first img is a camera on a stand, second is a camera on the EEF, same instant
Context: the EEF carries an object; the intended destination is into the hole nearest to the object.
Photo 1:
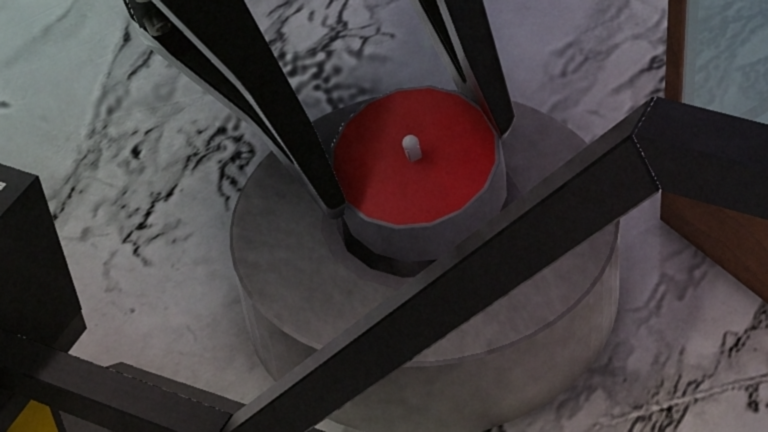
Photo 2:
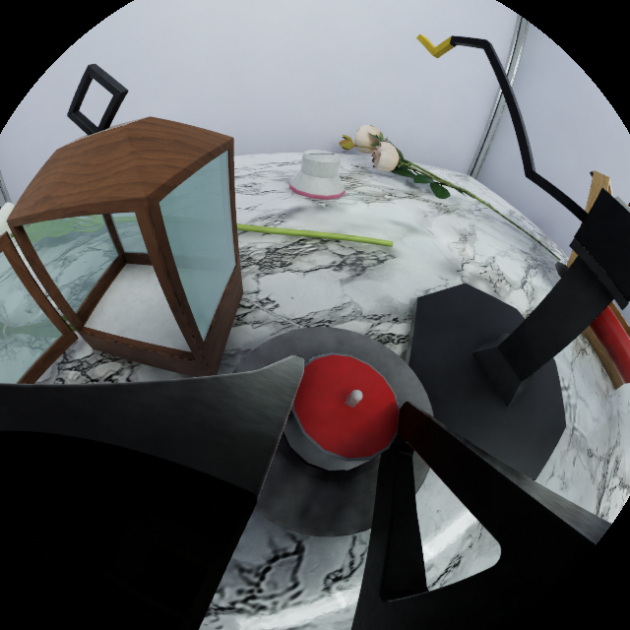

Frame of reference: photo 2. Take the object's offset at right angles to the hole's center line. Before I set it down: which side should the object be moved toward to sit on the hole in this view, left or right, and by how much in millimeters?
Right, 1.5 millimeters
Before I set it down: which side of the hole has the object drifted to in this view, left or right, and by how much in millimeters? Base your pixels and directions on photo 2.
Left, 1.5 millimeters
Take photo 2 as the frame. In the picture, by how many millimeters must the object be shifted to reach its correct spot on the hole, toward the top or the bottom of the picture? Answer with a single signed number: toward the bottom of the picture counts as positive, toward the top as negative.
-0.9 mm
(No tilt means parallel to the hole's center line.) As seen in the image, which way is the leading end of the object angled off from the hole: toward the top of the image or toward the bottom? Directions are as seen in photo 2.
bottom
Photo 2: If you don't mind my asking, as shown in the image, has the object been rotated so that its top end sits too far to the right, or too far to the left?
Its top end sits 11° too far to the right.
